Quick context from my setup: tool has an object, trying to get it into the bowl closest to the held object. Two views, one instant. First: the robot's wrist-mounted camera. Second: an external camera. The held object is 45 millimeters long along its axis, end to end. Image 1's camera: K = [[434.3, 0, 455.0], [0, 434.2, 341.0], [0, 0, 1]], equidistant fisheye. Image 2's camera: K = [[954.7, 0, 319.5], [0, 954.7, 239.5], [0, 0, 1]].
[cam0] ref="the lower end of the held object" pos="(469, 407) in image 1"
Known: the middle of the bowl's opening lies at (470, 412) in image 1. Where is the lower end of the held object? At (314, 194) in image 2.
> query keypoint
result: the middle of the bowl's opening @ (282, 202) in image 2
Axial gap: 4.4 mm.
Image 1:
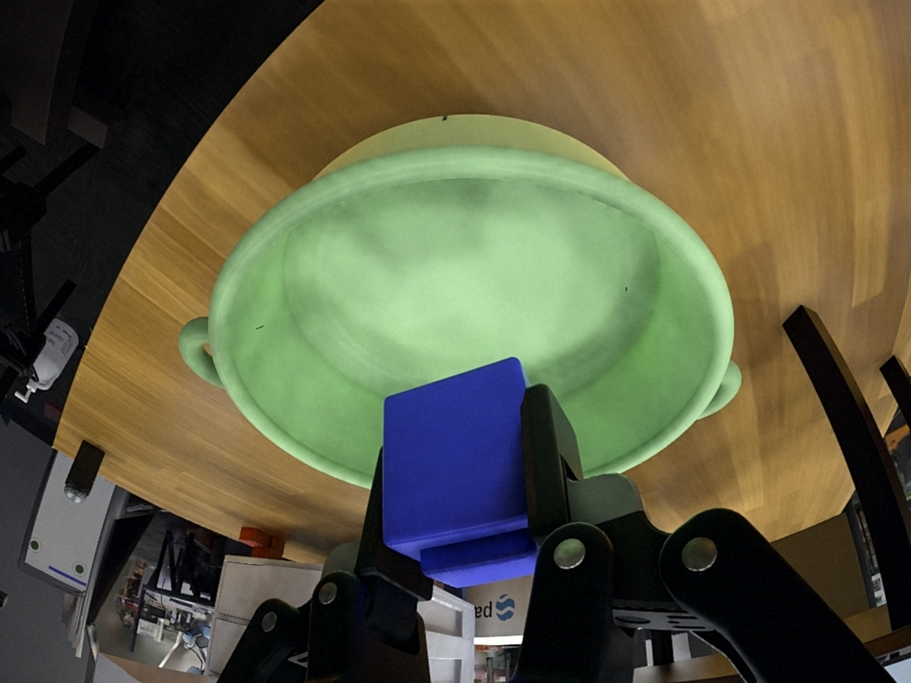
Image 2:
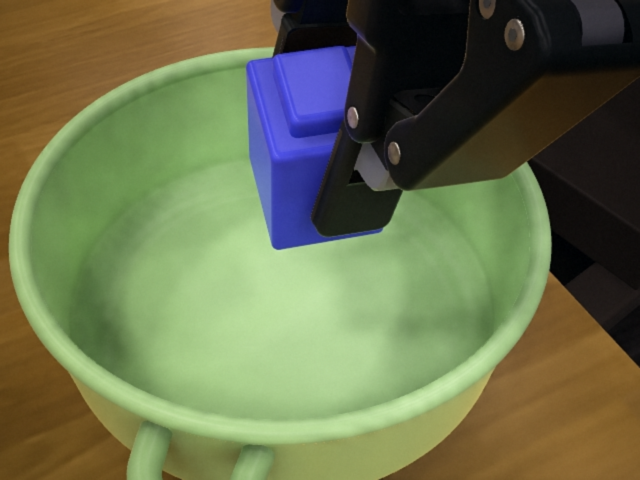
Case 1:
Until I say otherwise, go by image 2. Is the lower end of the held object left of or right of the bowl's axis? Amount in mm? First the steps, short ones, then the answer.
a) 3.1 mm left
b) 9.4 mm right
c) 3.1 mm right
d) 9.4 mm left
Leading end at (314, 194), bowl at (282, 202)
Gap along the axis ≈ 4.4 mm
Pushed straight in, it lands at (314, 205)
Its miss has a component of 32.1 px right
Scale that way ≈ 3.43 px/mm
Offset = 32.1 / 3.43 = 9.4 mm
Answer: b
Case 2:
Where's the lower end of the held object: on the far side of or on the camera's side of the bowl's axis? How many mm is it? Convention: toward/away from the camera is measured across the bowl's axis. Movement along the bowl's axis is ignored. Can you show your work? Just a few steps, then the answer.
Image 2: leading end at (314, 194), bowl at (282, 202)
Image 1: leading end at (469, 407), bowl at (470, 412)
Let g be the gap along the axis, d the offset away from image 2's camera, and s the offset to the right in image 2
s ≈ 9.4 mm
In image 2 it looks 2.3 mm out along the axis: 0.71 g + 0.71 d - 0.02 s = 2.3
In image 1 it looks -0.3 mm across the axis (right is positive): -0.99 d - 0.13 s = -0.3
Solving: g = 4.4 mm, d = -0.9 mm
Answer: camera's side, 0.9 mm
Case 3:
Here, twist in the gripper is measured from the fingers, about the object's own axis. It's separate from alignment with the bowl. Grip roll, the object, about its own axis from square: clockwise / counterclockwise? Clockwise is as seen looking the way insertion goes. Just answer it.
clockwise
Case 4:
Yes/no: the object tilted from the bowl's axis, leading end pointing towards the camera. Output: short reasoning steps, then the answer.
Leading end at (314, 194)
30 mm back along its center line: (318, 123)
If it were straight, that would be at (316, 114)
The difference has a component of 8.5 px towards the camera
At about 2.45 px/mm, that's 8.5 / 2.45 = 3.5 mm
Its tail end leans asin(3.5 / 30) = 7° that way, so its leading end points away from the camera
Answer: no
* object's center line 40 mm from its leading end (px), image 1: (487, 552)
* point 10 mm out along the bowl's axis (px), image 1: (469, 442)
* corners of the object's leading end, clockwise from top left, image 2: (248, 157), (352, 141), (384, 234), (273, 253)
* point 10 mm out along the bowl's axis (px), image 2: (282, 178)
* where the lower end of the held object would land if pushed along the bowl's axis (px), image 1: (469, 393)
